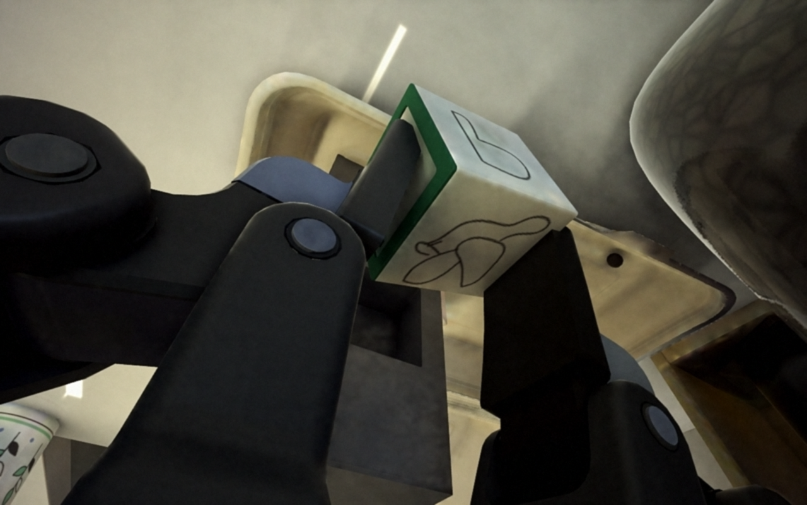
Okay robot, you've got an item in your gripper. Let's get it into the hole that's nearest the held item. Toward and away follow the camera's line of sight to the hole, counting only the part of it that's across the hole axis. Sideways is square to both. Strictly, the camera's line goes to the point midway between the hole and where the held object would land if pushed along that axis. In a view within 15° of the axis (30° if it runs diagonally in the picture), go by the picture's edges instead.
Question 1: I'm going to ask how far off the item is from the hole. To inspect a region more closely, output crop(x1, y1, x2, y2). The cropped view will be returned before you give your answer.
crop(270, 40, 680, 450)
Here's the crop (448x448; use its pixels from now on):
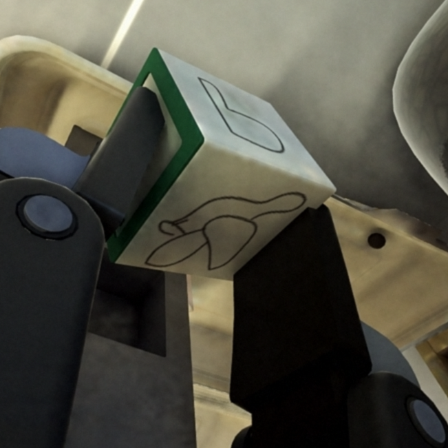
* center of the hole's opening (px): (112, 290)
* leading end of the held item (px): (161, 222)
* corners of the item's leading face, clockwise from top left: (90, 164), (197, 194), (235, 283), (108, 263)

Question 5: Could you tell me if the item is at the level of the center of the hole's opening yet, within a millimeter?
no
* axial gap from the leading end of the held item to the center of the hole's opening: 26 mm
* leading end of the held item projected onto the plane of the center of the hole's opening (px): (114, 290)
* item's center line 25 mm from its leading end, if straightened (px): (224, 131)

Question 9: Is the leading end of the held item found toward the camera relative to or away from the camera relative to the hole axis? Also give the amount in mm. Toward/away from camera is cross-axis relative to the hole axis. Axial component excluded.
0 mm

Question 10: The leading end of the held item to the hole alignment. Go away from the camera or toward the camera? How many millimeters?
0 mm

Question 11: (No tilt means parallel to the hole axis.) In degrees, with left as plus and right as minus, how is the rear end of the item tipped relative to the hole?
-2°

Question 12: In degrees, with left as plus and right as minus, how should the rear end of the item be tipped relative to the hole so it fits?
+2°

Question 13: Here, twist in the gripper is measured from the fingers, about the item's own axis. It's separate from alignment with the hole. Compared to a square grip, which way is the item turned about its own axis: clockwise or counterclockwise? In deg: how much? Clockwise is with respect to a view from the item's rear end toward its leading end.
counterclockwise, 26°

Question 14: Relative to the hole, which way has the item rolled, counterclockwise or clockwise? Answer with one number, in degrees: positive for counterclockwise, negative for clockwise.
18

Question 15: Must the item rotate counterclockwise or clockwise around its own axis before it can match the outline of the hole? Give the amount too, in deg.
clockwise, 18°
